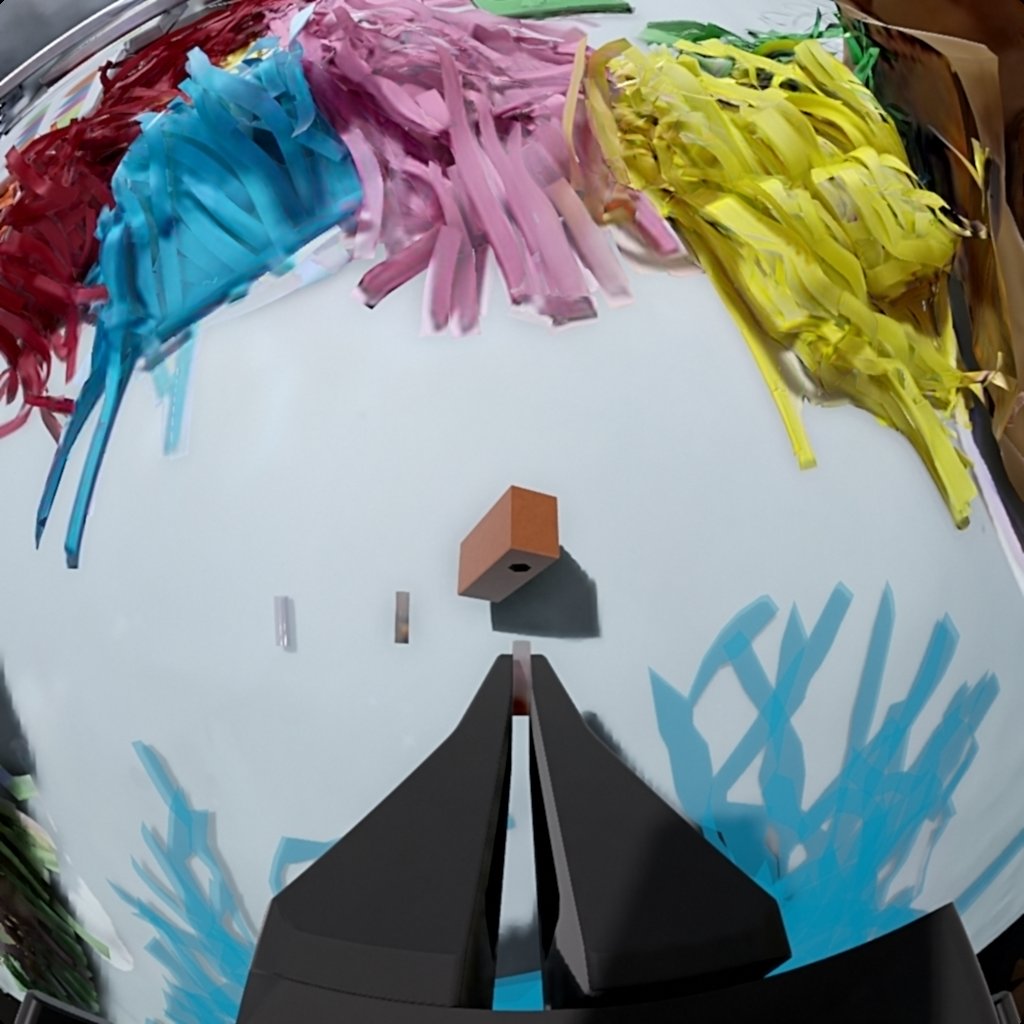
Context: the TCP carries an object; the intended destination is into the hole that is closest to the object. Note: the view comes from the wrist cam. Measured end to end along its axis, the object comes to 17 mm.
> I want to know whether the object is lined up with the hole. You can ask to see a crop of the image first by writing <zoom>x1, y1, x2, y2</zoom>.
<zoom>400, 530, 630, 760</zoom>
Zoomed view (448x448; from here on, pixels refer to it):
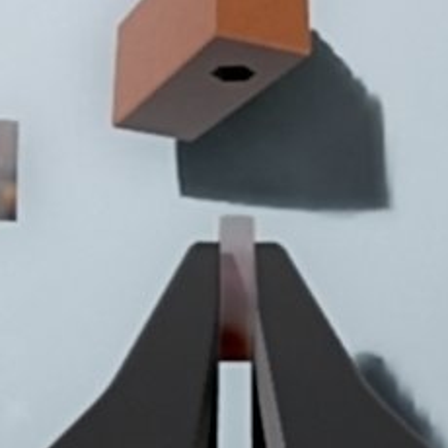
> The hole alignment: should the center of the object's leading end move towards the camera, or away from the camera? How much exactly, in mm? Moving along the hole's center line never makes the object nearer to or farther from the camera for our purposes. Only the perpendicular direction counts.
Towards, 2 mm
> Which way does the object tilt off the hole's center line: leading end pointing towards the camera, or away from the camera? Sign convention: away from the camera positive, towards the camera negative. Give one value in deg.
-6
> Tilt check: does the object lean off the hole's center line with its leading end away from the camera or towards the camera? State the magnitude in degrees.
Towards, 6 deg
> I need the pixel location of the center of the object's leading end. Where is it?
[236, 217]
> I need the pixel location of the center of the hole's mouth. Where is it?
[233, 73]
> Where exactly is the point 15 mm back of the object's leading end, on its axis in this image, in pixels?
[235, 346]
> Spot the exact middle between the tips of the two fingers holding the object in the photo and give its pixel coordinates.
[236, 281]
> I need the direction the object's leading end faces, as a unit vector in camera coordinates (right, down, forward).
[0.01, -0.92, 0.40]
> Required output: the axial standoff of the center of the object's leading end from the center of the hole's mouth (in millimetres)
17 mm
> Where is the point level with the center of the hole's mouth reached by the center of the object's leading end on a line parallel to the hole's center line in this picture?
[237, 81]
